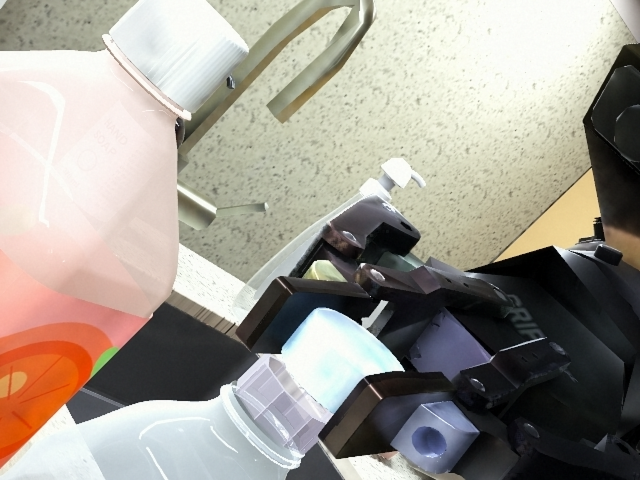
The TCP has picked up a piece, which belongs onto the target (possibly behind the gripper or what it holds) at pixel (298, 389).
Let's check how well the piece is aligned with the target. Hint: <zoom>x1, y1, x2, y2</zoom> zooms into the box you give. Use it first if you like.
<zoom>230, 250, 460, 480</zoom>
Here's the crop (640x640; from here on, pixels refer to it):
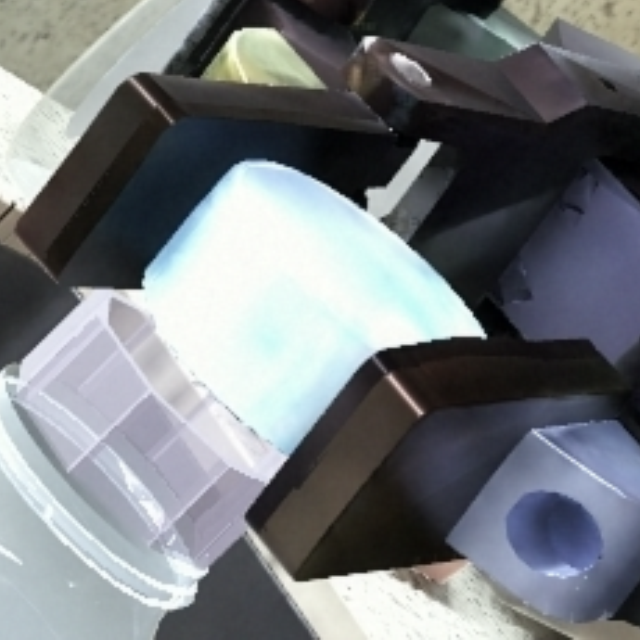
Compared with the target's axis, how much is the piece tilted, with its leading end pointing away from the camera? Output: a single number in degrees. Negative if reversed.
7
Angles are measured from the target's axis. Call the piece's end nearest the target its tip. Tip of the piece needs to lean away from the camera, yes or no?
No
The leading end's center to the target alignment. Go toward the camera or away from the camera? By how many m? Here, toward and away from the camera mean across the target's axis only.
away, 0.0038 m
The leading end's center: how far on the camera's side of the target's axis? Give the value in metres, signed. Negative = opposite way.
0.0038
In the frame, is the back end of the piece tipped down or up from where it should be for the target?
up
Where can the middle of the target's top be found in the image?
[191, 387]
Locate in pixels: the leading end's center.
[276, 379]
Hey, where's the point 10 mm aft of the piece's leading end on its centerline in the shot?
[341, 302]
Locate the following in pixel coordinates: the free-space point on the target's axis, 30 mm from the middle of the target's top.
[413, 172]
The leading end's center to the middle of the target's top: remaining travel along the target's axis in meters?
0.0074 m
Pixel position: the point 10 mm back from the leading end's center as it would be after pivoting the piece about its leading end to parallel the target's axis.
[351, 307]
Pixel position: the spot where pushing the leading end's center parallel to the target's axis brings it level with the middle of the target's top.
[221, 432]
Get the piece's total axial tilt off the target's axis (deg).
9°
